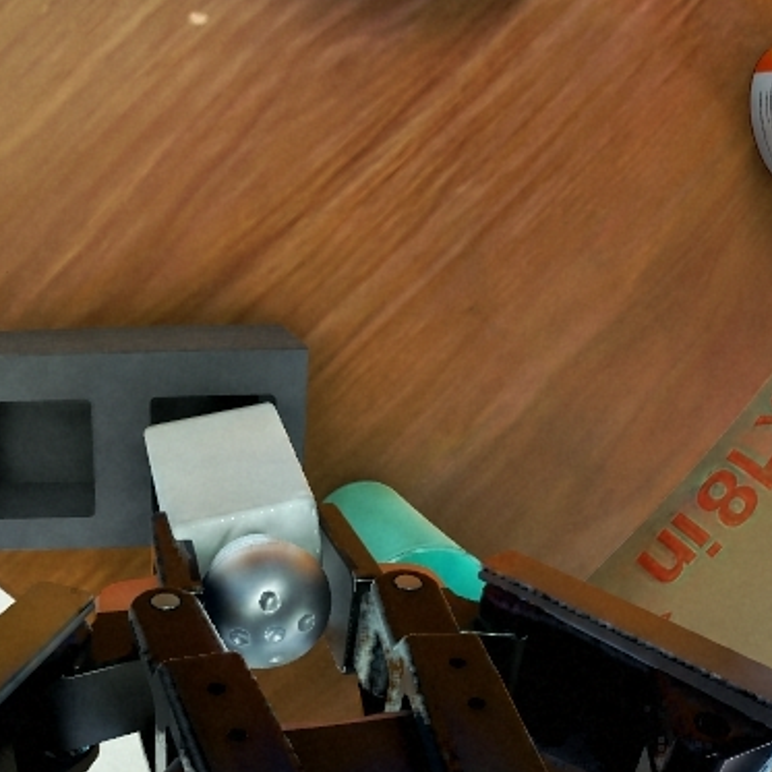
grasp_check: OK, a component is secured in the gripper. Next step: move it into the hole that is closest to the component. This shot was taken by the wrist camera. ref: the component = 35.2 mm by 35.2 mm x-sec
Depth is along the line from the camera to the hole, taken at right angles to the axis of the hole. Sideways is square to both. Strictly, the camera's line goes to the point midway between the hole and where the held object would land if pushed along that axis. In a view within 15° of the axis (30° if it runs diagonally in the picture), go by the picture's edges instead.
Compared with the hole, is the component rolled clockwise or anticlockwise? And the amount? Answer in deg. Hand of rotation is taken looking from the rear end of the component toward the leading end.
10° anticlockwise
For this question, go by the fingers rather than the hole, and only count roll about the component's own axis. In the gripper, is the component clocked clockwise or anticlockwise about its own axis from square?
Anticlockwise
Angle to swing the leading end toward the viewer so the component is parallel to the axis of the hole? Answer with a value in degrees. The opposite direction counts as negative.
0
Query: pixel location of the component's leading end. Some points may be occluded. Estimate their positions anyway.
[219, 474]
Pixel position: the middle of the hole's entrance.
[213, 455]
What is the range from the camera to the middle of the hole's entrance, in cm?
22.1 cm
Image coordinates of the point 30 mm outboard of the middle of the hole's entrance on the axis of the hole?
[227, 495]
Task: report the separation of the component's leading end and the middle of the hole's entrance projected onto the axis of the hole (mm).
15.5
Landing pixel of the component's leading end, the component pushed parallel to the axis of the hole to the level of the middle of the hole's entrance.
[212, 455]
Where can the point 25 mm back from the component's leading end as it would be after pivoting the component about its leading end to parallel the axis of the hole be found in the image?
[232, 511]
